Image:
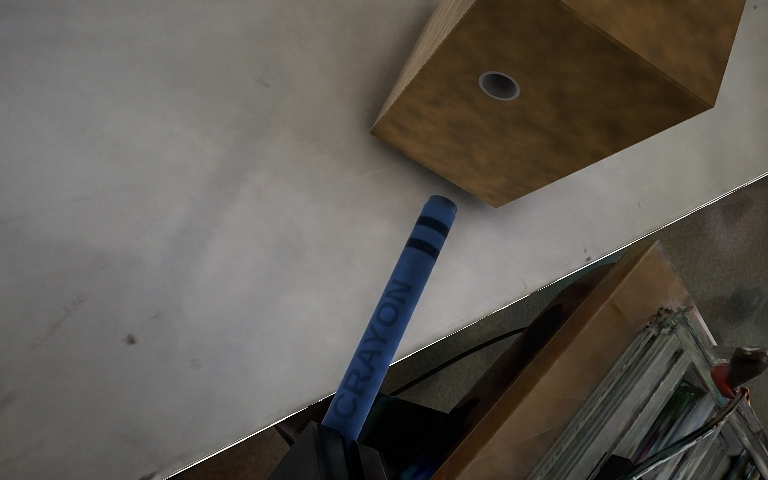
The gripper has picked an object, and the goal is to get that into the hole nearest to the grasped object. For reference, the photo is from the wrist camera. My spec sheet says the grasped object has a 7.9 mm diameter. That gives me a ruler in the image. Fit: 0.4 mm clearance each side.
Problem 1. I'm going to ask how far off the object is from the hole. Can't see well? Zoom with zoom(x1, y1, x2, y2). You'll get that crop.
zoom(320, 0, 700, 380)
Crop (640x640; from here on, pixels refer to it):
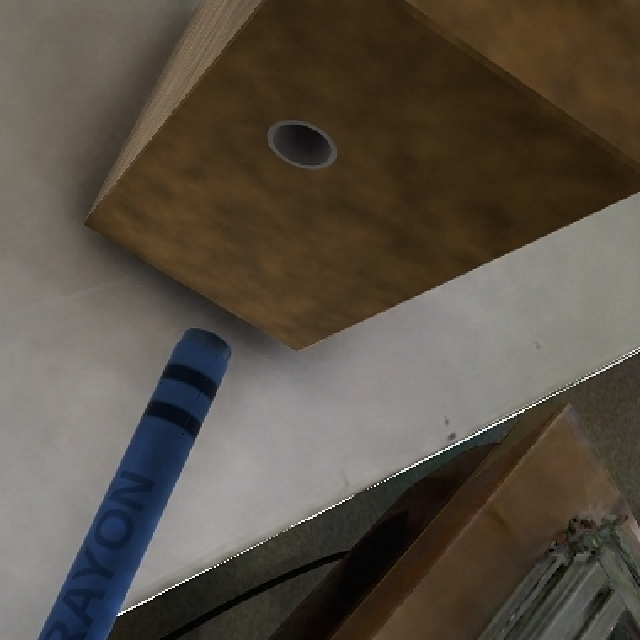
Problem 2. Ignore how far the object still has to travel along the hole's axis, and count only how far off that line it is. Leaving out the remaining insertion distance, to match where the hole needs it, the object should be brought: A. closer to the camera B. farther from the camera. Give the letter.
A
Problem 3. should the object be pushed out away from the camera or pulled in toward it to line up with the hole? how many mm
pulled in toward the camera, 5.2 mm
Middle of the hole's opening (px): (301, 145)
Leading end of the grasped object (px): (208, 340)
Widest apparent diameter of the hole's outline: 61 px
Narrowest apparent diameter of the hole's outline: 37 px
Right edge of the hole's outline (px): (330, 157)
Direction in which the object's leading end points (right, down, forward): [0.42, -0.86, 0.30]
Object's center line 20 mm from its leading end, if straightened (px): (151, 467)
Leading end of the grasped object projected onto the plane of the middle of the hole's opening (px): (288, 163)
